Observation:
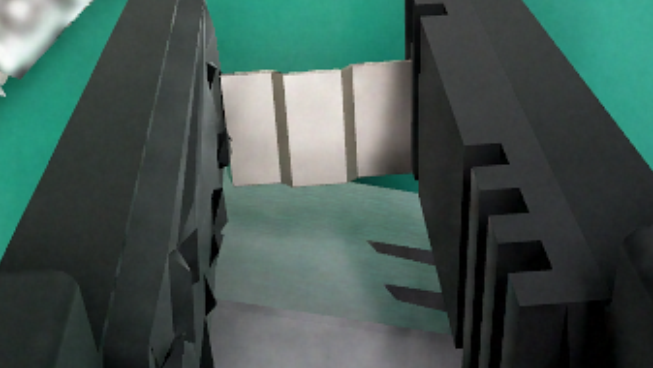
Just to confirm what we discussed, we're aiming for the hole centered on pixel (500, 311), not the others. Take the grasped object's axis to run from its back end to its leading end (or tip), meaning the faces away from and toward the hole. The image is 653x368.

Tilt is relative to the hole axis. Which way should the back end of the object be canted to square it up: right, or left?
It should be canted right.
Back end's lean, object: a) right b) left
b
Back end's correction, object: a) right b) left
a
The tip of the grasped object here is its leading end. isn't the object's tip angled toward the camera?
no
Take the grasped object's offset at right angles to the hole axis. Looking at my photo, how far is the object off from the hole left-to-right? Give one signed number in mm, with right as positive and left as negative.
-16.2 mm
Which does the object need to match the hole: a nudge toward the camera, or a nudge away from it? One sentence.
It needs a nudge toward the camera.
